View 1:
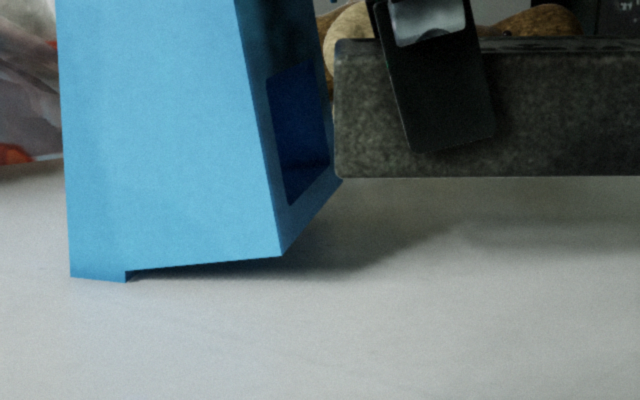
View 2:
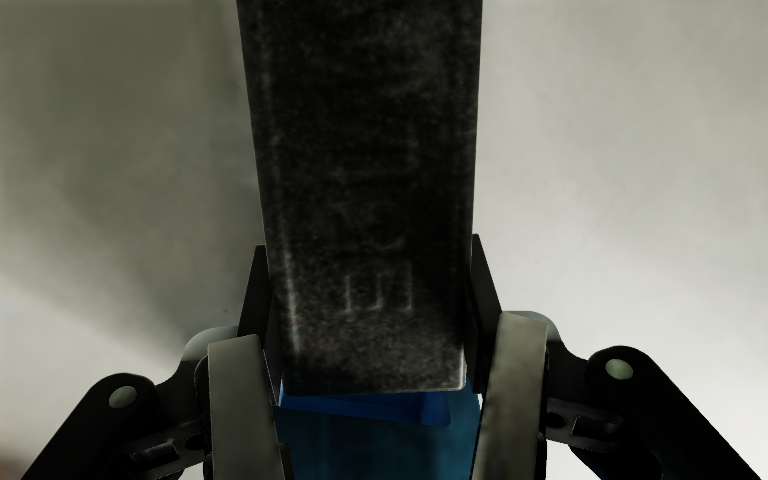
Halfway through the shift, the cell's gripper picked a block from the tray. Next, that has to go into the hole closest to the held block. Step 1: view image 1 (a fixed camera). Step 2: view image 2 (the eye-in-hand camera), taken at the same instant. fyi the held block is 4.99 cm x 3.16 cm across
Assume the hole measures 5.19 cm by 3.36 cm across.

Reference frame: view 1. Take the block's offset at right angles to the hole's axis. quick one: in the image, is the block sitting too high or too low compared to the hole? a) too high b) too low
a
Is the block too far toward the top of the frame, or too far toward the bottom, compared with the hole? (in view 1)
Too far toward the top
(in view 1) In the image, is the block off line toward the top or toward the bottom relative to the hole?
Toward the top
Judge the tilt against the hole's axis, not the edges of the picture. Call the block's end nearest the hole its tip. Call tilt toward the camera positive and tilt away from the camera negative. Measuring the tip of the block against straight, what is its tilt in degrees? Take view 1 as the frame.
+13°
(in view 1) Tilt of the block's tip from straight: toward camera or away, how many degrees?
Toward, 13°
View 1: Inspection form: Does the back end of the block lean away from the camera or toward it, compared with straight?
The back end leans 13° away from the camera.
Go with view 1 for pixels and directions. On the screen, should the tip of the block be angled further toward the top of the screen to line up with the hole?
No
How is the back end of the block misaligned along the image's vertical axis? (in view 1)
Tilted down
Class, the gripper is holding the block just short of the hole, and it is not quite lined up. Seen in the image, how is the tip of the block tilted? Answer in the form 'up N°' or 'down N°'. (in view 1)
up 7°
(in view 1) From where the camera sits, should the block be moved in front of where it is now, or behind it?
behind
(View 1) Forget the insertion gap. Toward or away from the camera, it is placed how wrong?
Too much toward the camera
